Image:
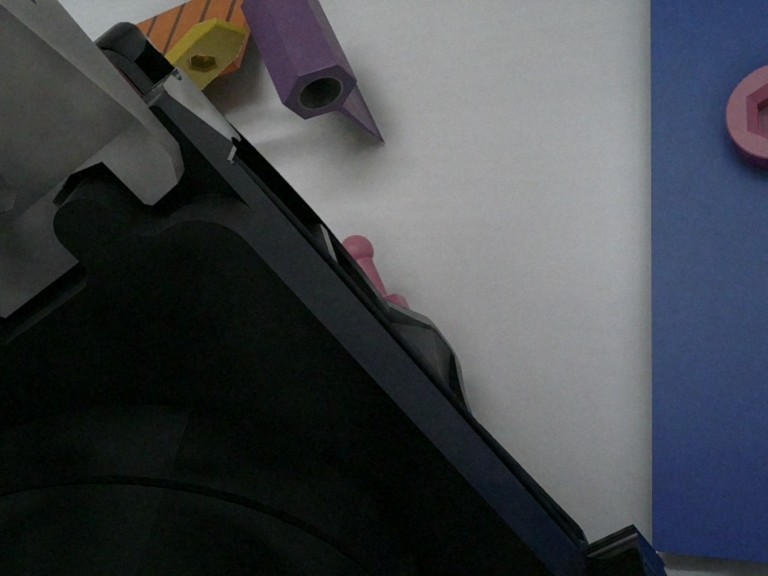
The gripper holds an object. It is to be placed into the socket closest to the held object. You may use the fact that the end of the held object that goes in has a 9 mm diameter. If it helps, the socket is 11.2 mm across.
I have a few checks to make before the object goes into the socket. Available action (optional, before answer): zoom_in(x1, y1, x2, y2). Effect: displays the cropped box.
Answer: zoom_in(130, 10, 480, 360)
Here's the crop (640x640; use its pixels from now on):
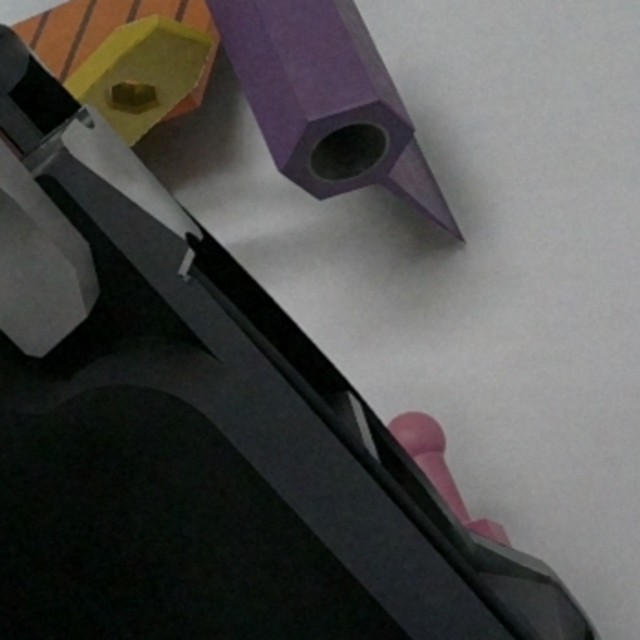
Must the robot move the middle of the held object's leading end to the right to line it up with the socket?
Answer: Yes
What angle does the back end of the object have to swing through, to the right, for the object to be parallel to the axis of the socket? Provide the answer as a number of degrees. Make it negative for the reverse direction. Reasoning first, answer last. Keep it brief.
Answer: Leading end at [402, 417]
10 mm back along its center line: [428, 476]
If it were straight, that would be at [428, 476]
The difference has a component of 0.2 px to the right
At about 7.3 px/mm, that's 0.2 / 7.3 = 0.0 mm
Its back end leans asin(0.0 / 10) = 0° that way
=> 0
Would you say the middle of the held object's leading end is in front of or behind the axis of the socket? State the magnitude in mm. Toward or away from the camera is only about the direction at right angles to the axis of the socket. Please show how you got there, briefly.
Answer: Leading end at [402, 417], socket at [348, 152]
Gap along the axis ≈ 33.3 mm
Pushed straight in, it lands at [322, 234]
Its miss has a component of 64.4 px away from the viewer
Scale that way ≈ 4.21 px/mm
Offset = 64.4 / 4.21 = 15.3 mm
=> Behind, 15.3 mm
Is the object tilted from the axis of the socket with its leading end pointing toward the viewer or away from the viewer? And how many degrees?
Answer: Toward, 1°
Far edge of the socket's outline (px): [357, 175]
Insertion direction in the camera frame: [-0.37, -0.84, 0.40]
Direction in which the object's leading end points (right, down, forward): [-0.37, -0.84, 0.39]
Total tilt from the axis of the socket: 1°
